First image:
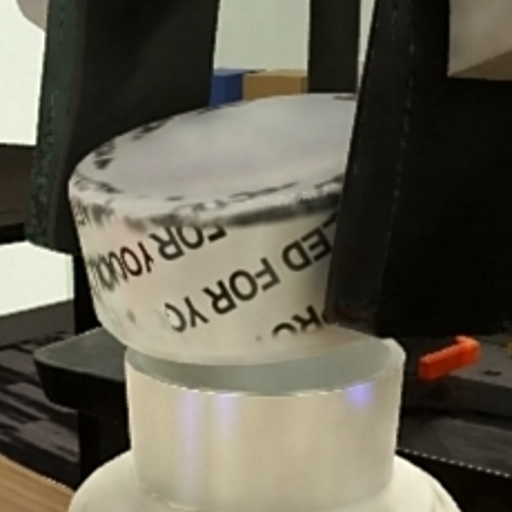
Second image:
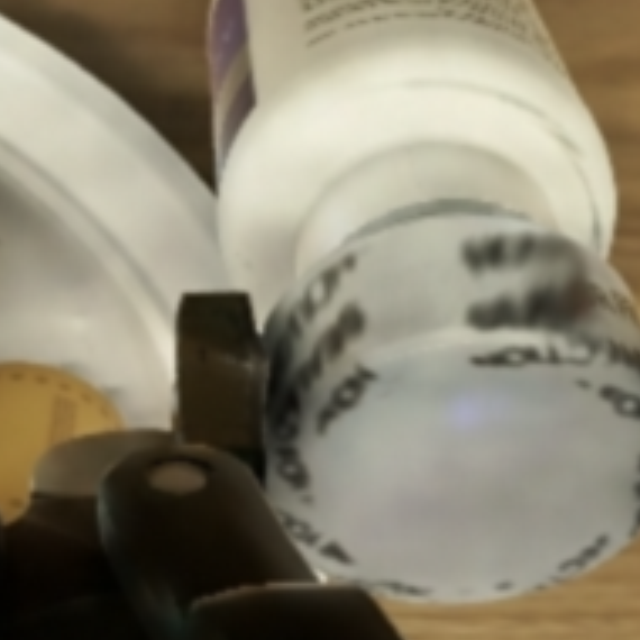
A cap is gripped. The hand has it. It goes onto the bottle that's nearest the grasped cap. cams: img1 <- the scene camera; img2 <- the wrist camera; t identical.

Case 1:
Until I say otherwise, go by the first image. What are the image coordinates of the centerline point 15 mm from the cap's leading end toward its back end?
(249, 167)
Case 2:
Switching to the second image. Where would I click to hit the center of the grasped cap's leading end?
(443, 344)
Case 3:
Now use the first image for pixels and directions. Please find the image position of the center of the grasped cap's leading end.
(266, 293)
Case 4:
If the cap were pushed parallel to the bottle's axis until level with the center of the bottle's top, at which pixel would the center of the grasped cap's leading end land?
(266, 345)
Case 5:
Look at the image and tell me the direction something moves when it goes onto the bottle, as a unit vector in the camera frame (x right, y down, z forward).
[0.05, 0.95, 0.30]
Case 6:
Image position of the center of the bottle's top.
(261, 350)
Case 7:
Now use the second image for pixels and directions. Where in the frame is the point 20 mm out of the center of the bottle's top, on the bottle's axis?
(476, 446)
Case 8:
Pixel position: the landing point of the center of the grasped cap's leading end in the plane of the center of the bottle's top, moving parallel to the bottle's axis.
(434, 311)
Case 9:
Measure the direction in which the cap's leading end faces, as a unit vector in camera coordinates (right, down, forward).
[-0.01, -0.62, 0.79]
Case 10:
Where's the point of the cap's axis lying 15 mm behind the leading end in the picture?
(466, 461)
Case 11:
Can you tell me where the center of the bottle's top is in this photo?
(444, 326)
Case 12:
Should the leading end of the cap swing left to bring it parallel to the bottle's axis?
Yes
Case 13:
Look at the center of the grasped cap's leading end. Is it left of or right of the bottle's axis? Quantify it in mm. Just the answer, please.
Left, 0.6 mm
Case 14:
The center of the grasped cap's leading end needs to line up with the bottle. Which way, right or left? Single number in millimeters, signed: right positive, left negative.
0.6
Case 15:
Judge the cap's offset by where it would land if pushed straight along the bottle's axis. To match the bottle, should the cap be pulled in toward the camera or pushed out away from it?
Pushed out
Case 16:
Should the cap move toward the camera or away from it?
away
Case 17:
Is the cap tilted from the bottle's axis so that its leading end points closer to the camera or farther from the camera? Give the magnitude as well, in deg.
Closer, 11.5°
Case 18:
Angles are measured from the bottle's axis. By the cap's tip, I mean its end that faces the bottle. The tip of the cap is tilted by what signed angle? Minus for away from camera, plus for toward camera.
+11.5°
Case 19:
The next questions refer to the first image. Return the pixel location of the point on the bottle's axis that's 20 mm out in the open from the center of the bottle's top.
(263, 173)
